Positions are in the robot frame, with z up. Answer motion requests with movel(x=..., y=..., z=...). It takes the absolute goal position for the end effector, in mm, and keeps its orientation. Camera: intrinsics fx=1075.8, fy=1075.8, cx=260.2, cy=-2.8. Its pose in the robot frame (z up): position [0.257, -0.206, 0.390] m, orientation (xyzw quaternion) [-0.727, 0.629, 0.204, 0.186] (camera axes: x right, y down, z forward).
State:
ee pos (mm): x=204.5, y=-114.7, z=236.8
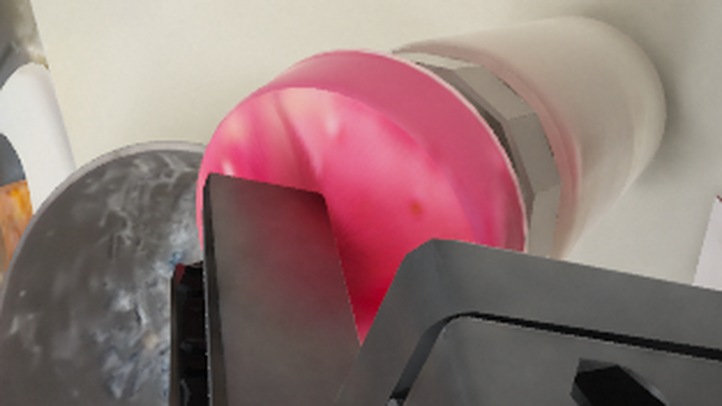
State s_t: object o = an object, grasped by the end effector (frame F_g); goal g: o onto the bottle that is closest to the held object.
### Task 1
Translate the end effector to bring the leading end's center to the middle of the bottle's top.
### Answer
movel(x=205.1, y=-115.0, z=227.5)
